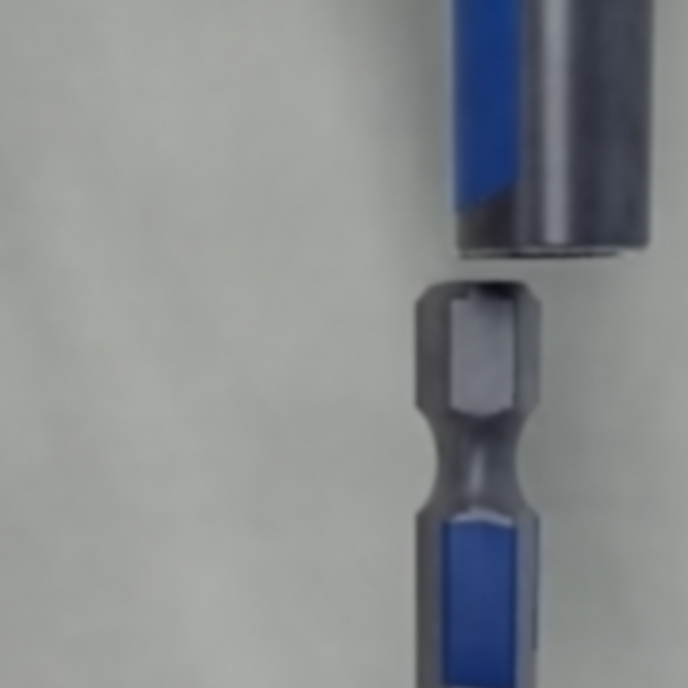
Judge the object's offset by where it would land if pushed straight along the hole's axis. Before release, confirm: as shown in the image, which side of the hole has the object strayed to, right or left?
Left
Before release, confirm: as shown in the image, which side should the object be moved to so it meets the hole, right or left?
Right
